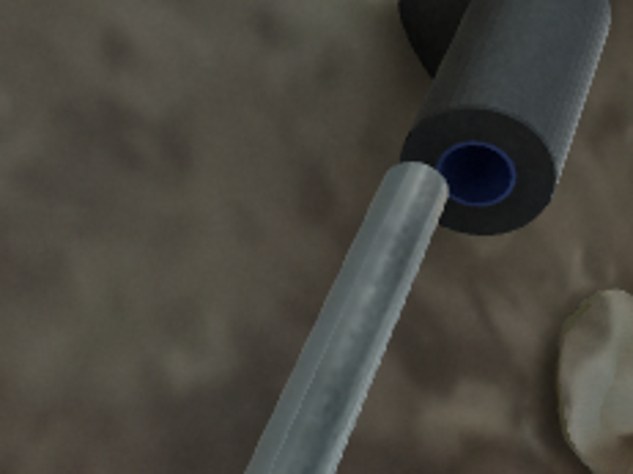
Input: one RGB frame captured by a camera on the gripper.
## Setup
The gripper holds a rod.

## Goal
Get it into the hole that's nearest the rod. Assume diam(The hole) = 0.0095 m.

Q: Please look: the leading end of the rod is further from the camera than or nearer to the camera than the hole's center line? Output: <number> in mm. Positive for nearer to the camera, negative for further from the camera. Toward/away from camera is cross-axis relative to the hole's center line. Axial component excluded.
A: 5
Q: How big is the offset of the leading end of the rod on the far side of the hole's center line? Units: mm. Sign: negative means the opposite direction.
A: -5
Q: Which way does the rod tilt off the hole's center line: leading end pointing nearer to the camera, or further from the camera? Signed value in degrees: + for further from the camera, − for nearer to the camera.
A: -1
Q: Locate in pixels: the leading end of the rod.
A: (416,184)
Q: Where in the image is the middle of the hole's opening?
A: (475,174)
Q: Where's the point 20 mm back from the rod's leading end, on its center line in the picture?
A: (371,287)
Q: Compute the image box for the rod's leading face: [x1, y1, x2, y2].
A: [384, 157, 449, 211]
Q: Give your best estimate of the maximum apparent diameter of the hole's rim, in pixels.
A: 72 px
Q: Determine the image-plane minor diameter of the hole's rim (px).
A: 57 px
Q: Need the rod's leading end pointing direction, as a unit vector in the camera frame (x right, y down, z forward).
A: [0.41, -0.72, 0.56]
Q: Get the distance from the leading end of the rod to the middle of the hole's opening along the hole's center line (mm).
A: 13 mm
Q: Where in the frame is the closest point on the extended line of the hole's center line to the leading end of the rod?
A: (452,231)
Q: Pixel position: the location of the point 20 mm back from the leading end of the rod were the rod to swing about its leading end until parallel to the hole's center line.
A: (371,285)
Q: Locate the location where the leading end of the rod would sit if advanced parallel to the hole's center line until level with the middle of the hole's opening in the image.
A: (441,129)
